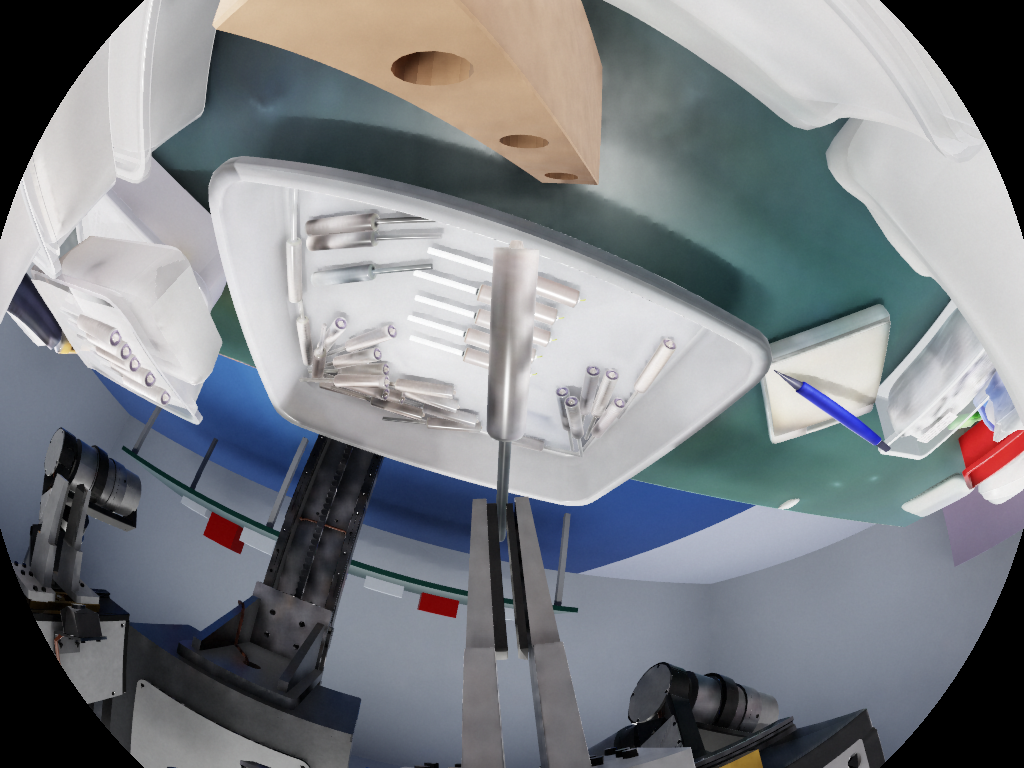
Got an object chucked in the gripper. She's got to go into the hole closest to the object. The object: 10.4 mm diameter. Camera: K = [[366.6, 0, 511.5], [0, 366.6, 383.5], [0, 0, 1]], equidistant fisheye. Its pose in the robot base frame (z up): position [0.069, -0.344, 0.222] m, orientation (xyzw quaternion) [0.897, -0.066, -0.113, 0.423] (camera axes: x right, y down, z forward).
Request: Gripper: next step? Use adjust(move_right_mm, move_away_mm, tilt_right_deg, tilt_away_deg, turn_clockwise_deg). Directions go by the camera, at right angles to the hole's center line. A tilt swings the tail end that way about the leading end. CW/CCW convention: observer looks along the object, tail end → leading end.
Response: adjust(0.4, 0.0, 0, -1, 0)
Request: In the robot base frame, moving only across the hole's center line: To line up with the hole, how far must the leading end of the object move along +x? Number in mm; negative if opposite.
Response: +0.4
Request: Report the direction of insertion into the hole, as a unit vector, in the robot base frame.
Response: [0.17, 0.85, -0.51]
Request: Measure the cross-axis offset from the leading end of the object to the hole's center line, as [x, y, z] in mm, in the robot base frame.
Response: [0.4, -0.1, -0.1]
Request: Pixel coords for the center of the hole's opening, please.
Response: (524, 141)
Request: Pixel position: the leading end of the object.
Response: (516, 239)
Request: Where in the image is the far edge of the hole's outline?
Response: (523, 148)
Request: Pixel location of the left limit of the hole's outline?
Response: (499, 140)
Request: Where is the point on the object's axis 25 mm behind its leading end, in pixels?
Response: (510, 344)
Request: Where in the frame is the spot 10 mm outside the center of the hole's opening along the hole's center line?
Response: (521, 182)
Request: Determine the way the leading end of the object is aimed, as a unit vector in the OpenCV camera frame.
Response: [0.06, -0.93, -0.37]
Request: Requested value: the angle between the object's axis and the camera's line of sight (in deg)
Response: 89.4
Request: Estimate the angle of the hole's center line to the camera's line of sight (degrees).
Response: 73.2
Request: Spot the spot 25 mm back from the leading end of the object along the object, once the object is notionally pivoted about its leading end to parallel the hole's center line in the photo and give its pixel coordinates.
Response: (511, 344)
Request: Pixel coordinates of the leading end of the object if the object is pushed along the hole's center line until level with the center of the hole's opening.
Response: (522, 141)
